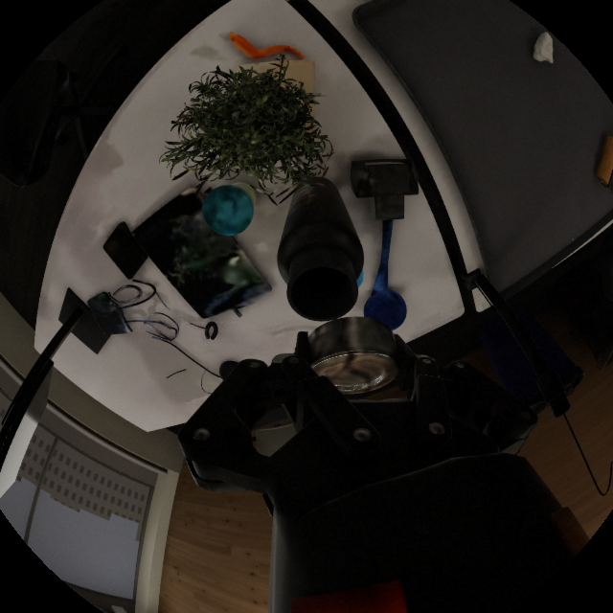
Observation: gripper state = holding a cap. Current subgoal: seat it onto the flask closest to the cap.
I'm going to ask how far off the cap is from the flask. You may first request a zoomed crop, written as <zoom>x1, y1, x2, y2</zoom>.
<zoom>230, 190, 420, 380</zoom>
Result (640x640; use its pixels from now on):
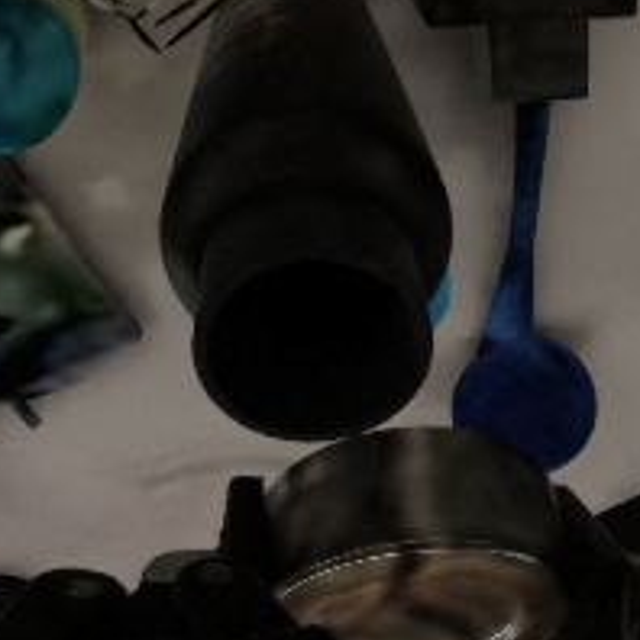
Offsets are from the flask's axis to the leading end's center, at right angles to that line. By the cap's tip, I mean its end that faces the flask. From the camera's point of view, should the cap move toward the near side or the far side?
Toward the near side.
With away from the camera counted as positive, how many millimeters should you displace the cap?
-20.6 mm
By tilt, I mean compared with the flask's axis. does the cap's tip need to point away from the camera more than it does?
yes
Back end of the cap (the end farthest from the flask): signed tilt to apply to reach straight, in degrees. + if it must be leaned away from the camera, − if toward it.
-9°
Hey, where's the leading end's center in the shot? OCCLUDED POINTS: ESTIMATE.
[407, 518]
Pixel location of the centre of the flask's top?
[313, 353]
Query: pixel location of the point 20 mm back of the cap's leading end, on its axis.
[415, 612]
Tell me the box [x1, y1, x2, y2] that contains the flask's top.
[190, 248, 434, 443]
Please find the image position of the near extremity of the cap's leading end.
[402, 424]
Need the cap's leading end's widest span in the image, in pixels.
296 px
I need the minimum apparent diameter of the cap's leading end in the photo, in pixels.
164 px
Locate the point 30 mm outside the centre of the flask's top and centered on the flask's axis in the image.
[319, 457]
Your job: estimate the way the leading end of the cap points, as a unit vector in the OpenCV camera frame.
[0.02, -0.74, 0.67]
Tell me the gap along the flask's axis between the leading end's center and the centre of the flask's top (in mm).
27.6 mm
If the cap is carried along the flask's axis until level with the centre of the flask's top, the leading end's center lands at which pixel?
[392, 423]
